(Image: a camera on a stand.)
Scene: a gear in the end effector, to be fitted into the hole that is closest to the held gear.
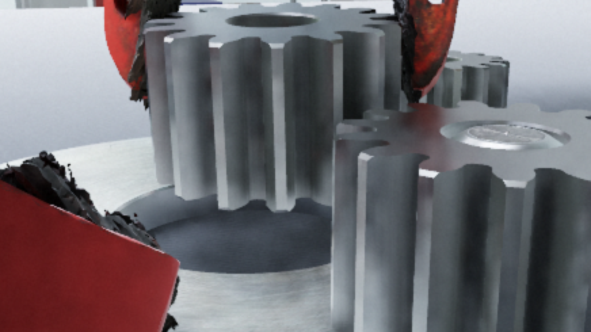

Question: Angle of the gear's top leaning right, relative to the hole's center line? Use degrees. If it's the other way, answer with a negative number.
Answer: -1

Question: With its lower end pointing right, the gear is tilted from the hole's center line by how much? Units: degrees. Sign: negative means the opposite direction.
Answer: 1

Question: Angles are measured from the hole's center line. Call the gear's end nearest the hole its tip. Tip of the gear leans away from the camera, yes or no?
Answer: Yes

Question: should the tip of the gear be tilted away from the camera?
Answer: no

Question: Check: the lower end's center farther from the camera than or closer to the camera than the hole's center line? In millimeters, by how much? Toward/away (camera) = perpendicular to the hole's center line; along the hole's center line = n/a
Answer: closer, 5 mm

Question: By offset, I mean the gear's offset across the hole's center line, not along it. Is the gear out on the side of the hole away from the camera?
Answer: No

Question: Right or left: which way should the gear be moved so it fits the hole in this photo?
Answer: left
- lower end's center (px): (277, 164)
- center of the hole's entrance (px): (251, 215)
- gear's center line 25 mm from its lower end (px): (272, 21)
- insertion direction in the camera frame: [0.00, 0.97, 0.24]
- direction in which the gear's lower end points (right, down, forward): [0.02, 0.95, 0.31]
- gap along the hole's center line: 11 mm
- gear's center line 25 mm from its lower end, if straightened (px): (276, 20)
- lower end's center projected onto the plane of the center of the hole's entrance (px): (277, 224)
